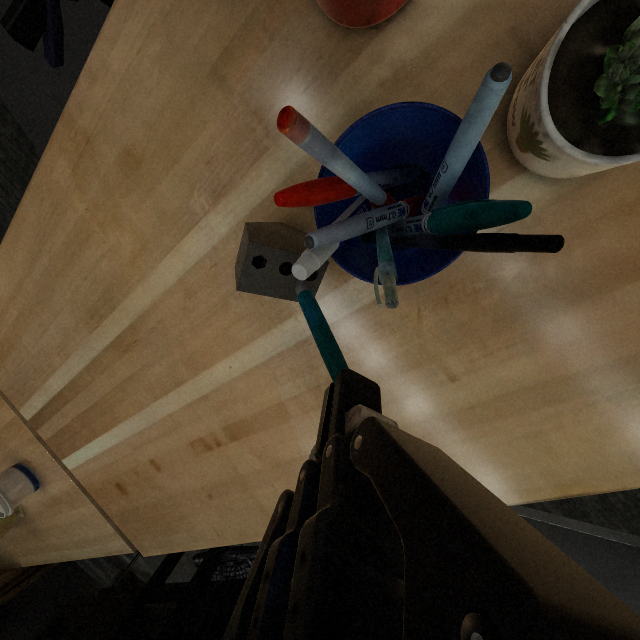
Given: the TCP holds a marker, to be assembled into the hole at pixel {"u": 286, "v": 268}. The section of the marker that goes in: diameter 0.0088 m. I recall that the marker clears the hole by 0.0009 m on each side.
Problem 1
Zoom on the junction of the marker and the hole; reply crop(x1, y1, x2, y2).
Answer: crop(240, 230, 340, 330)
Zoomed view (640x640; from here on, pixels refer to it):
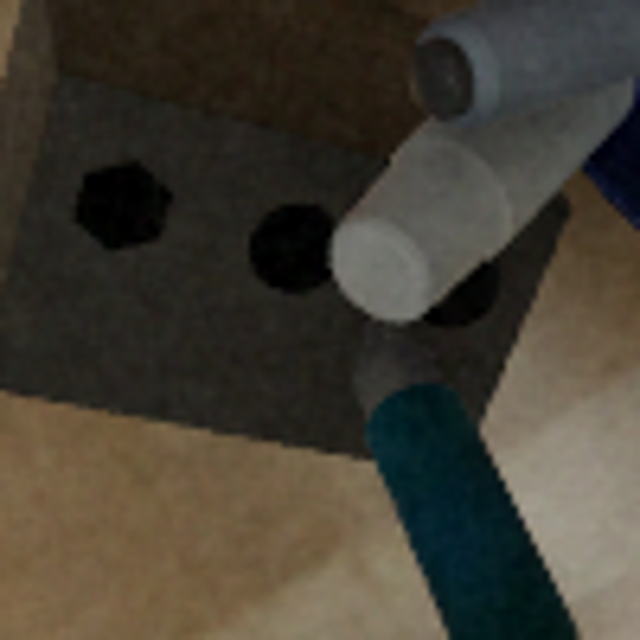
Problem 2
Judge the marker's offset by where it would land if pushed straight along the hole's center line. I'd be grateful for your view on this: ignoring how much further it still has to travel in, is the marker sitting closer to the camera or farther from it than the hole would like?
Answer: farther
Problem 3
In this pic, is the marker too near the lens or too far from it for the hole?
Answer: Too far
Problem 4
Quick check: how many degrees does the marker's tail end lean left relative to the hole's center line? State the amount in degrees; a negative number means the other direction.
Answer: -0.6
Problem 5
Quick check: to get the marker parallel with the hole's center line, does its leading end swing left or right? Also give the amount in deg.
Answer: right, 0.6°
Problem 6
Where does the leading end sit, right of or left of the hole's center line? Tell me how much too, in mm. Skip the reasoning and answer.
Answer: right, 4.1 mm
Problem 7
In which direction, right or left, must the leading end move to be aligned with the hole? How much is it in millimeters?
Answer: left, 4.1 mm
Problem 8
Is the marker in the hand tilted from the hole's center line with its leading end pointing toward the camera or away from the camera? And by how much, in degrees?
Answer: toward, 14.1°
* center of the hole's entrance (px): [297, 248]
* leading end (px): [370, 323]
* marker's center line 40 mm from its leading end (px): [501, 610]
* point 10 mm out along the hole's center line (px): [314, 292]
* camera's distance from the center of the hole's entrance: 19.0 cm
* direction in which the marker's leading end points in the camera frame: [-0.35, -0.74, 0.58]
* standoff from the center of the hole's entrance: 10.5 mm
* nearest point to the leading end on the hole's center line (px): [315, 294]
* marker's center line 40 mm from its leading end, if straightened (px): [469, 542]
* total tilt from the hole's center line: 14.1°
